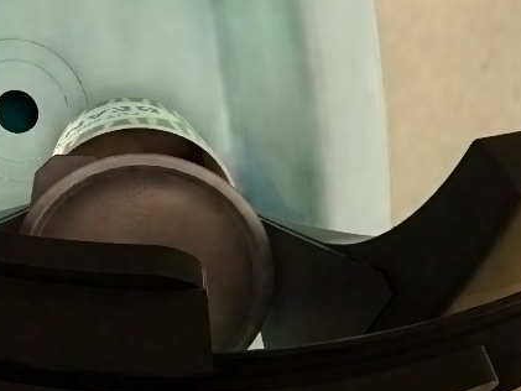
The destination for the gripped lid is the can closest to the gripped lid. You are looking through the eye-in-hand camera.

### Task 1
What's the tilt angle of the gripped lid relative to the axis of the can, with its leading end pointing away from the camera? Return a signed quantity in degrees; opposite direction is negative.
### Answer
25
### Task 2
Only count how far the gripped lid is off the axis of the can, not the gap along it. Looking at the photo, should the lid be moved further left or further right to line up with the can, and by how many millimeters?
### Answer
Further right, 1 mm
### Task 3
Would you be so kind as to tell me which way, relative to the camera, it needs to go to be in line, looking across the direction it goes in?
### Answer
Toward the camera
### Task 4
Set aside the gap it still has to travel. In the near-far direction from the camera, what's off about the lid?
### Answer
It's too far from the camera.
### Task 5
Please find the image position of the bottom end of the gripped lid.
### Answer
(142, 275)
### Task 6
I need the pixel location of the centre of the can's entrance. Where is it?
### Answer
(137, 221)
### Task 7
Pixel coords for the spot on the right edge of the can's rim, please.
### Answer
(235, 203)
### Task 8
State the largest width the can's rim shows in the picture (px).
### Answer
199
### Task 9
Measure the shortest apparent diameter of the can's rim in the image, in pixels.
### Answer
174
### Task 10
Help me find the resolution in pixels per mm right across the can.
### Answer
3.4
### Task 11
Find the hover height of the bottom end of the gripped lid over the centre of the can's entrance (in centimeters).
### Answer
2.1
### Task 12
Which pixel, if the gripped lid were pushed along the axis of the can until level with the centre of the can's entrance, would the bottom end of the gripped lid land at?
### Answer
(137, 243)
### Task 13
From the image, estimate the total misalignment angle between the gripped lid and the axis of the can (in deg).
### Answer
25
